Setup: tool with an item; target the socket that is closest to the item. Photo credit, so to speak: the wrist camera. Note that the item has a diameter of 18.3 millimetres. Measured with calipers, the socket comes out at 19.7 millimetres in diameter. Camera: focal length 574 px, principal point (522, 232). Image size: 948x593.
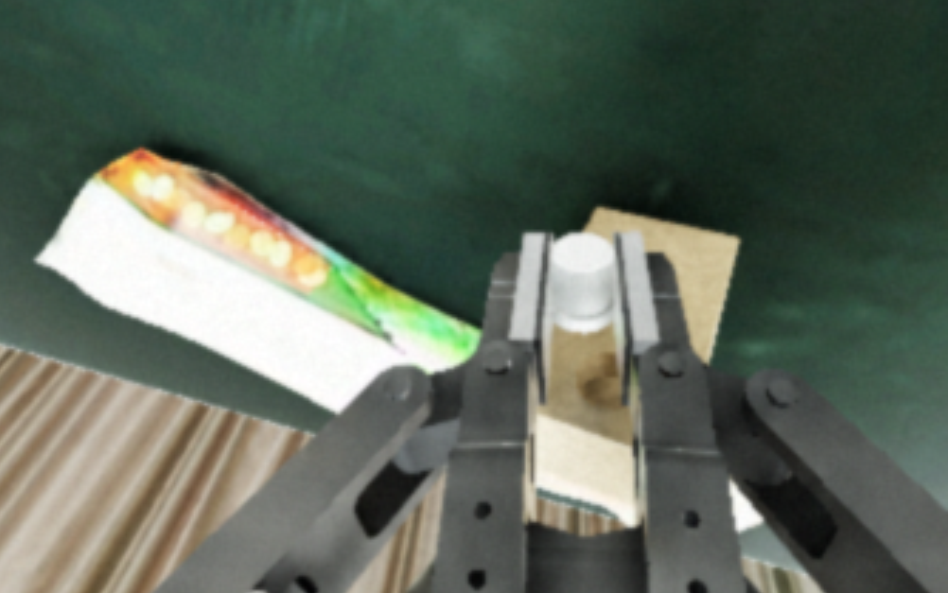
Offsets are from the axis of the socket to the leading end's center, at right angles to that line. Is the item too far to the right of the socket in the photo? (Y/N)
N

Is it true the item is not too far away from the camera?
No

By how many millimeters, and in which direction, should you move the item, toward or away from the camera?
2.2 mm toward the camera
